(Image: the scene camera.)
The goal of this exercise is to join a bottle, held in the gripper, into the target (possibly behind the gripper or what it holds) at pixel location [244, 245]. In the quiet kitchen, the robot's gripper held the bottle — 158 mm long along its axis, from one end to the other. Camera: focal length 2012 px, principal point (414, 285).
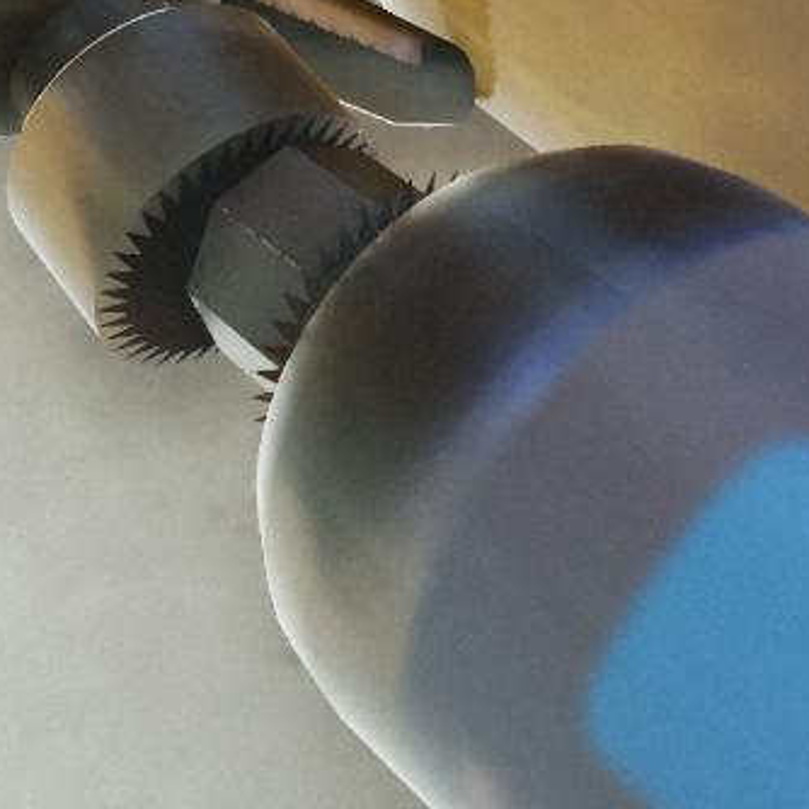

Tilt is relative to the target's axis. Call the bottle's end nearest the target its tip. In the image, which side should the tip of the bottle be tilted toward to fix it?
Right
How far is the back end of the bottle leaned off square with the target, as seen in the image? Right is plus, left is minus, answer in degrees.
9°
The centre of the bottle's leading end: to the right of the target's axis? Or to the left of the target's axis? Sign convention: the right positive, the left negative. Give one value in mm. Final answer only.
+2.8
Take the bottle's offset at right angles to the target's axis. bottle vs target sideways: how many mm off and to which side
2.8 mm, right
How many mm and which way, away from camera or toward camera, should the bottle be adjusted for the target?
3.0 mm away from the camera.
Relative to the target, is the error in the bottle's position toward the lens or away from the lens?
Toward the lens
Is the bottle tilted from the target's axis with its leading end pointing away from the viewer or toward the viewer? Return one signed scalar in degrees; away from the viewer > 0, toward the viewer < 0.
+14
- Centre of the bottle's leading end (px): (290, 250)
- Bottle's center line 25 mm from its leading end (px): (473, 391)
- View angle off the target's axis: 58°
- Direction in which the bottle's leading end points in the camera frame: [-0.60, -0.45, 0.66]
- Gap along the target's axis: 5.2 mm
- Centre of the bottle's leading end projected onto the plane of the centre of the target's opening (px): (257, 210)
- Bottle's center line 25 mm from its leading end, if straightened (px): (462, 457)
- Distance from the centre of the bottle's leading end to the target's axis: 4.1 mm
